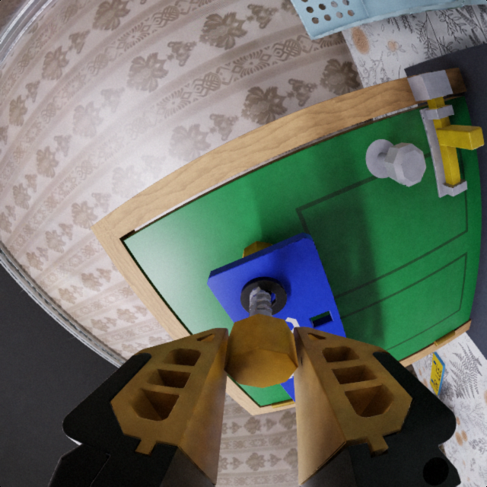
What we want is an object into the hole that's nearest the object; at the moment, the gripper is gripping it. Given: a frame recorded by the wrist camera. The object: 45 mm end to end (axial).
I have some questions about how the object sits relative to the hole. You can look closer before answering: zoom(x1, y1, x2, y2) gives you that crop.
zoom(210, 250, 320, 360)
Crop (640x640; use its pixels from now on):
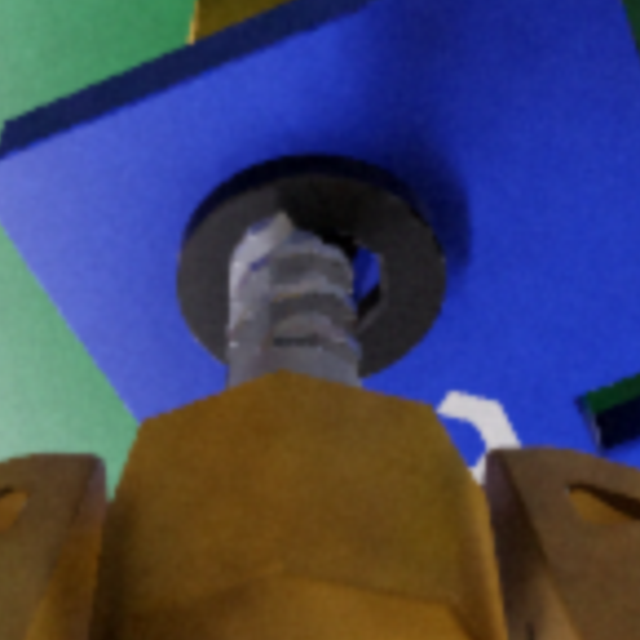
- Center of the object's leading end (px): [291, 255]
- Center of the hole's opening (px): [311, 290]
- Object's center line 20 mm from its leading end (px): [293, 420]
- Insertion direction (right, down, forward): [0.04, -0.42, 0.91]
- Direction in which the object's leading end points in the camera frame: [0.05, -0.42, 0.91]
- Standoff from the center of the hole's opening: 3 mm
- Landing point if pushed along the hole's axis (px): [290, 237]
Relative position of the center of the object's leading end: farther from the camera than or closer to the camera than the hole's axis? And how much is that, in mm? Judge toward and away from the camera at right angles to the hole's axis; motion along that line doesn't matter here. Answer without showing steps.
6 mm closer
